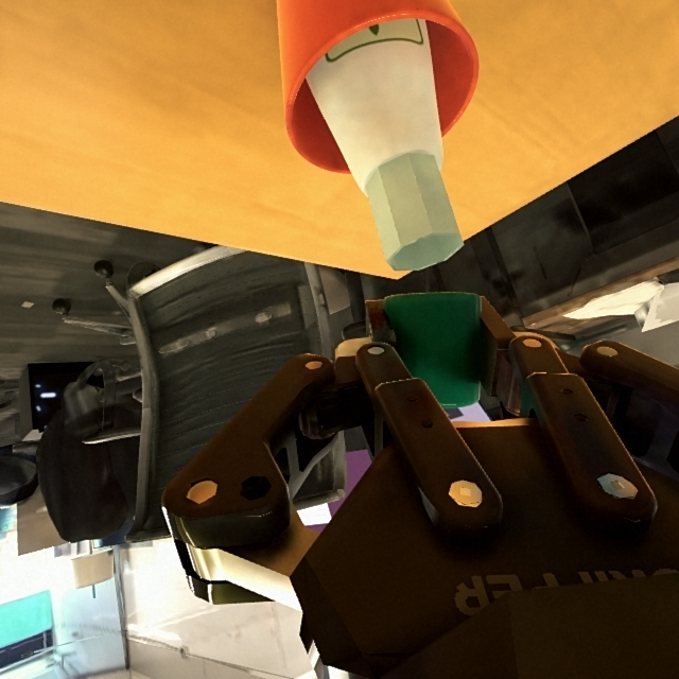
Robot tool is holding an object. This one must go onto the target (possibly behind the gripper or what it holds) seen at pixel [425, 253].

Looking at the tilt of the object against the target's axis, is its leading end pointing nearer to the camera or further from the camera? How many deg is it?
14 deg nearer

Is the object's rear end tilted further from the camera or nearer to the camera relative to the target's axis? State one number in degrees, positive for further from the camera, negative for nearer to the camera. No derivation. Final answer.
14

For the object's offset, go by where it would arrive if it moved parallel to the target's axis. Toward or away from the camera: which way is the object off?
Away from the camera

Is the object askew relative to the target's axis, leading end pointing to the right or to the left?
right

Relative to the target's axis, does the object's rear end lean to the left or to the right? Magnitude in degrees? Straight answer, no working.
16 deg left
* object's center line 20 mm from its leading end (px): (431, 350)
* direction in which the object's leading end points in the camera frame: [-0.02, -1.00, -0.03]
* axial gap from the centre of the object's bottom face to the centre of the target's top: 15.0 mm
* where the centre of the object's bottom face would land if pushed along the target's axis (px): (419, 258)
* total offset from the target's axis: 3.9 mm
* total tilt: 21 deg
